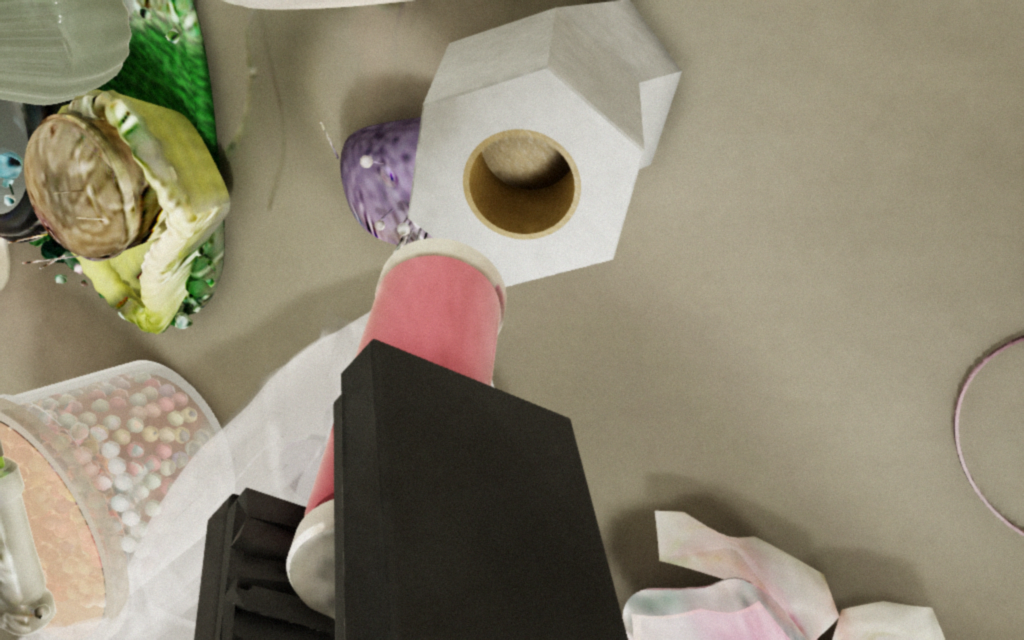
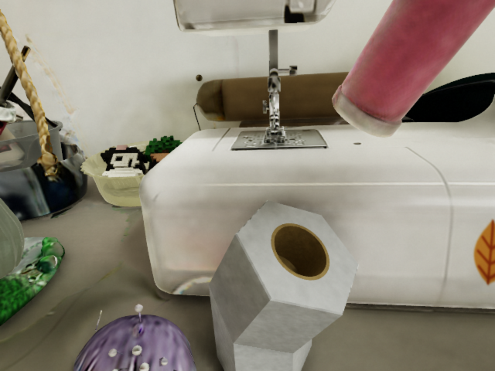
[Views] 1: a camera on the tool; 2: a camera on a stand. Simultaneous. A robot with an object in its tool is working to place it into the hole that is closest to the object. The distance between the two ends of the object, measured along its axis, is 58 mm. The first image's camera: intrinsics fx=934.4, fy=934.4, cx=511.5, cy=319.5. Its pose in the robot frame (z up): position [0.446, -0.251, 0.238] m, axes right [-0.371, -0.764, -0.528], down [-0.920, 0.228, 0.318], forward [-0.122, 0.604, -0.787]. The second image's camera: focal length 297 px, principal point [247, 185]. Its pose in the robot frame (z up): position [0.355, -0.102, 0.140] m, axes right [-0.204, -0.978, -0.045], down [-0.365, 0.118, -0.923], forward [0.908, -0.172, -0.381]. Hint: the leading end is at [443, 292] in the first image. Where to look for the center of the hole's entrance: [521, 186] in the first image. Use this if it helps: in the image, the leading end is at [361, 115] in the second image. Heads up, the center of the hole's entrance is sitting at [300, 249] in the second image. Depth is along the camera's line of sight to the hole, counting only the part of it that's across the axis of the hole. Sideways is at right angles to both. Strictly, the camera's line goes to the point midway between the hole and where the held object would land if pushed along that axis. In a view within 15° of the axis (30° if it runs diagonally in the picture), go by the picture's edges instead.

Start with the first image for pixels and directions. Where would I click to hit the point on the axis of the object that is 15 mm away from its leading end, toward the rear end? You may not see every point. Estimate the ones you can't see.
[430, 349]

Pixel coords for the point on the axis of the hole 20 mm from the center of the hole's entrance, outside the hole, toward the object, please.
[514, 232]

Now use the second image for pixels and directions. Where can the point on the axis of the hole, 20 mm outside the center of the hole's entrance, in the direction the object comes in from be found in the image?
[326, 217]

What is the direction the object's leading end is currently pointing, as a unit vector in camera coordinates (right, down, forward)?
[-0.34, 0.67, 0.66]

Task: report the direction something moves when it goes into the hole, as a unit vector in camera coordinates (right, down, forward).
[-0.34, 0.70, 0.63]

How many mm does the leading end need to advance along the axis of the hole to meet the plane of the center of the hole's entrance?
54.3 mm

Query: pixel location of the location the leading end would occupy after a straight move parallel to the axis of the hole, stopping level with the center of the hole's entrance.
[285, 226]

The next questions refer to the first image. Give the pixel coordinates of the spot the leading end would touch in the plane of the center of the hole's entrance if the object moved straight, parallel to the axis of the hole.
[480, 152]

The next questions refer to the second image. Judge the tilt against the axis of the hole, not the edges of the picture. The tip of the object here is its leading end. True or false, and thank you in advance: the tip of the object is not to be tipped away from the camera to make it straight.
True

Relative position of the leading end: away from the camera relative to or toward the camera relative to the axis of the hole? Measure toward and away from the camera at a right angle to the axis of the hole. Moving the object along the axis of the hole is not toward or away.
Away

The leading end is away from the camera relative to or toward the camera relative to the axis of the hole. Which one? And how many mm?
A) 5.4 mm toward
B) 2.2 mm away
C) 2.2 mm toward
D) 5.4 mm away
D

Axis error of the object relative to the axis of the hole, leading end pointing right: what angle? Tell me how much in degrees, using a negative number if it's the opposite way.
-1
